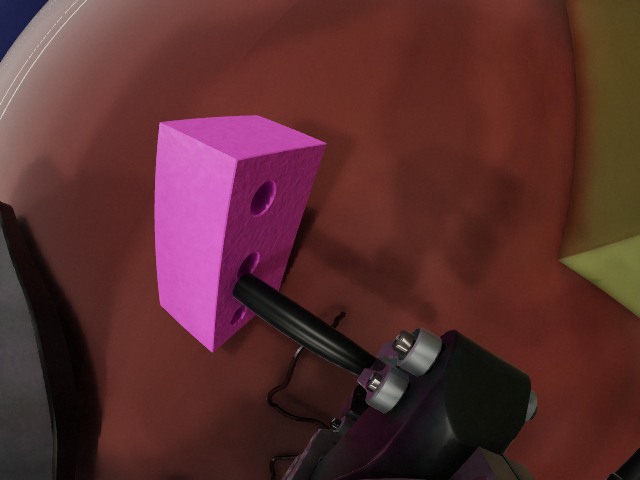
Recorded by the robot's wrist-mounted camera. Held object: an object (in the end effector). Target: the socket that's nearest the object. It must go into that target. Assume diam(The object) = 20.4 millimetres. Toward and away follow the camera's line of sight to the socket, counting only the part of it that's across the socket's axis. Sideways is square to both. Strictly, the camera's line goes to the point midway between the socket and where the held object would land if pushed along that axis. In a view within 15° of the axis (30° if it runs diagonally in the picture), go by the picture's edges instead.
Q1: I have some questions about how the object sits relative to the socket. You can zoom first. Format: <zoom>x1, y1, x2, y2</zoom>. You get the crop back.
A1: <zoom>160, 210, 330, 380</zoom>
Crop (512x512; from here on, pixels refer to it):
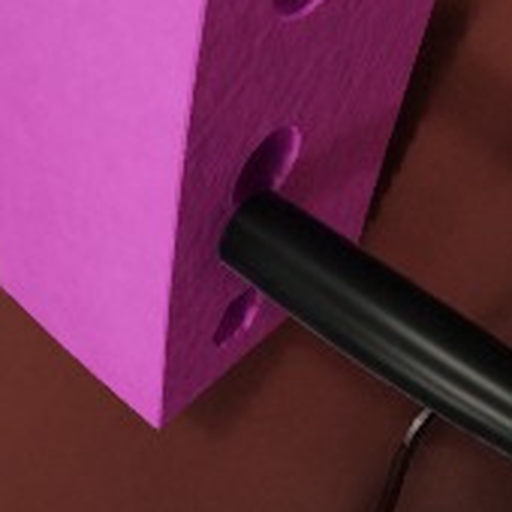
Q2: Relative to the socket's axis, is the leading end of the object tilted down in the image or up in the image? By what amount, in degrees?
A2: 0 degrees
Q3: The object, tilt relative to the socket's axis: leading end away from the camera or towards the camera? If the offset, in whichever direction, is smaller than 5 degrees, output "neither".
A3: neither
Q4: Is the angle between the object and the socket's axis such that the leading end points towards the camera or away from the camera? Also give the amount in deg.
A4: Towards, 3 degrees
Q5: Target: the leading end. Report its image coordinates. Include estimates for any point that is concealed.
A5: (245, 223)
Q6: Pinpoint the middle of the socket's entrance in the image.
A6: (267, 170)
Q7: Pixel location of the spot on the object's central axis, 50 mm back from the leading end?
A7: (440, 357)
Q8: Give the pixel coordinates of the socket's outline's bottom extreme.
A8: (237, 213)
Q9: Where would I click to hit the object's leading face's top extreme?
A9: (271, 186)
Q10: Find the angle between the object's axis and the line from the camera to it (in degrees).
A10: 70 degrees
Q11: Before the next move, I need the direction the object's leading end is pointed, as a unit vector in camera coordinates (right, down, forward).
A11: [-0.84, -0.50, 0.20]
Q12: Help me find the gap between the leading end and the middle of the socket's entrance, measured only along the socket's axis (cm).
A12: 0.1 cm
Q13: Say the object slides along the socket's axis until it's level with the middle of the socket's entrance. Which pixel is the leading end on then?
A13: (243, 222)
